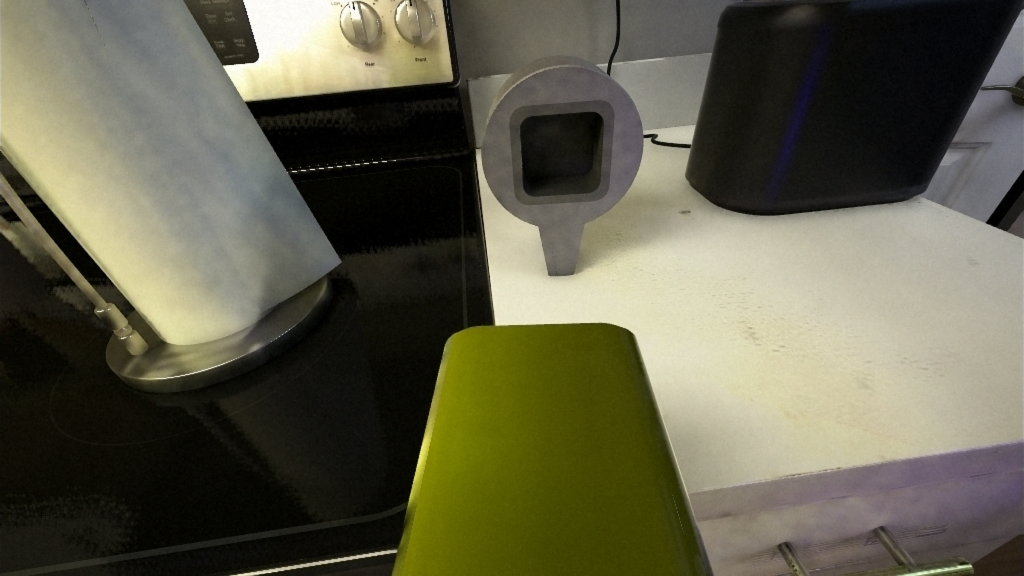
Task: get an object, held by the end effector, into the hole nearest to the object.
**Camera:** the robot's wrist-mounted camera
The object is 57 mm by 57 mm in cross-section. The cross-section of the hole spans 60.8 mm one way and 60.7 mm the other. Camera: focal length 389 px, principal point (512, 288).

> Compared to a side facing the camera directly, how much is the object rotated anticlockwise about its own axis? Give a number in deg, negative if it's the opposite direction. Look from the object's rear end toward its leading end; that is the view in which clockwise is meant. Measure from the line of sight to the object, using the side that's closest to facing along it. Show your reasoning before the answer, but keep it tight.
Across its leading end, its midline runs from (461, 383) to (622, 380)
Square to the camera, that would run from (461, 384) to (622, 380)
So it's rolled about 0°
Answer: 0
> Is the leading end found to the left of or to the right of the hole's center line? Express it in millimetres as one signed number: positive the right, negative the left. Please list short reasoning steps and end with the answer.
Leading end at (540, 382), hole at (561, 156)
Gap along the axis ≈ 208.6 mm
Pushed straight in, it lands at (528, 167)
Its miss has a component of 34.0 px to the left
Scale that way ≈ 1.33 px/mm
Offset = 34.0 / 1.33 = 25.6 mm
Answer: -25.6
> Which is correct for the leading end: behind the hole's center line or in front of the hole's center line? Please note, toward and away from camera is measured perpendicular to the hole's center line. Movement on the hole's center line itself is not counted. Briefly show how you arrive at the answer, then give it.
Leading end at (540, 382), hole at (561, 156)
Gap along the axis ≈ 208.6 mm
Pushed straight in, it lands at (528, 167)
Its miss has a component of 3.9 px away from the viewer
Scale that way ≈ 1.3 px/mm
Offset = 3.9 / 1.3 = 3.0 mm
Answer: Behind
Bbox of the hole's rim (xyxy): [518, 110, 605, 197]
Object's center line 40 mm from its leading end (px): (545, 508)
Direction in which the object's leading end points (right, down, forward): [0.03, -0.60, 0.80]
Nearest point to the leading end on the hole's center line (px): (618, 366)
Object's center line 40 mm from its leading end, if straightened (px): (547, 507)
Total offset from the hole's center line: 25.7 mm
